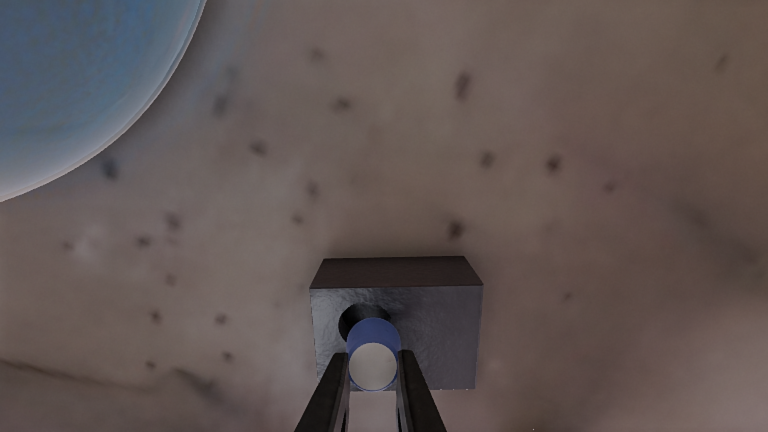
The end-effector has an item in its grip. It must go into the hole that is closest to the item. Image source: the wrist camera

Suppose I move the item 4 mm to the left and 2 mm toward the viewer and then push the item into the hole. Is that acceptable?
Not yet. Tilt the item's back end 14° away from the viewer, pivoting on its leading end. Then make that move, and push it straight in.

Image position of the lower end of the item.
[373, 343]

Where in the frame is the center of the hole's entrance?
[365, 326]

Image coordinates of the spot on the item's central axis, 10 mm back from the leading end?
[373, 357]

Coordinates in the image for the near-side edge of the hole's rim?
[366, 302]

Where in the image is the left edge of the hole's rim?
[338, 324]

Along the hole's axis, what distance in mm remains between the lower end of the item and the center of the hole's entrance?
7 mm

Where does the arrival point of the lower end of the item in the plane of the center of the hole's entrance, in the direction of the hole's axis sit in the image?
[374, 331]

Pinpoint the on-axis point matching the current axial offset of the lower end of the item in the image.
[364, 338]
